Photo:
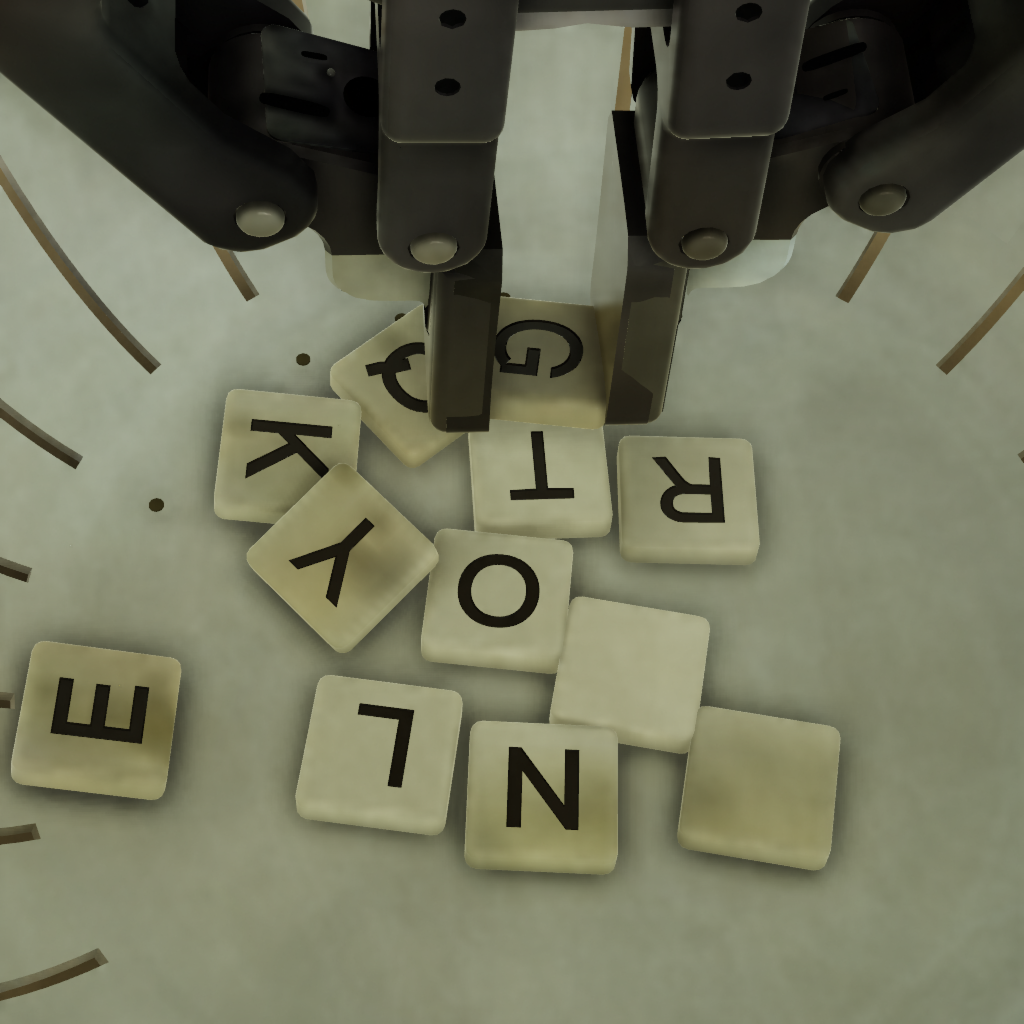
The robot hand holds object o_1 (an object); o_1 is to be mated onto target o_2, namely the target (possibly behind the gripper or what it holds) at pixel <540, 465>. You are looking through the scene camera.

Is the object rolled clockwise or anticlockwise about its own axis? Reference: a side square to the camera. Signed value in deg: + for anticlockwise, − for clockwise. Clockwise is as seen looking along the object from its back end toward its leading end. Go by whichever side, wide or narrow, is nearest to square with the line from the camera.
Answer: -3

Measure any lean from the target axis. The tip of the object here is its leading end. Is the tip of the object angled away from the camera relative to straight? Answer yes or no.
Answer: no

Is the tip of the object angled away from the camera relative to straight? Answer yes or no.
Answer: no

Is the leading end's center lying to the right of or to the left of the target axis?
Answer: Left

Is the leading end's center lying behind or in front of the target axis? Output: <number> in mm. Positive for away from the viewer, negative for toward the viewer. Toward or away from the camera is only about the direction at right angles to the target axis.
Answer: 0.4

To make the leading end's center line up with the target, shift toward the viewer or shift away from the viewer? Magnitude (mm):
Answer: Toward, 0.4 mm

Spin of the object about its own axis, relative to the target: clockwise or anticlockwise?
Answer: Clockwise

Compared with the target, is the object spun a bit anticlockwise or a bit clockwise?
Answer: clockwise

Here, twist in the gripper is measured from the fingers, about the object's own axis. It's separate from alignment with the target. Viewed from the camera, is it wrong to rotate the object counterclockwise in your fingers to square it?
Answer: No

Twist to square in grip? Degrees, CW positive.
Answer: -10°

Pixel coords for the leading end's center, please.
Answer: (537, 373)

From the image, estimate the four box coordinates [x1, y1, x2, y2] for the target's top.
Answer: [467, 408, 614, 524]

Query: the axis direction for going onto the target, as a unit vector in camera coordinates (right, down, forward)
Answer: [-0.04, 0.55, 0.83]

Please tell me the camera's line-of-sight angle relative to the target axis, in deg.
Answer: 35°

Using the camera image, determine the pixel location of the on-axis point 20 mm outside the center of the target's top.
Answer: (549, 377)

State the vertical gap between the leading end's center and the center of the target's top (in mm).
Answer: 20.0 mm

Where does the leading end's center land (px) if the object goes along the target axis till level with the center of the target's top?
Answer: (529, 461)
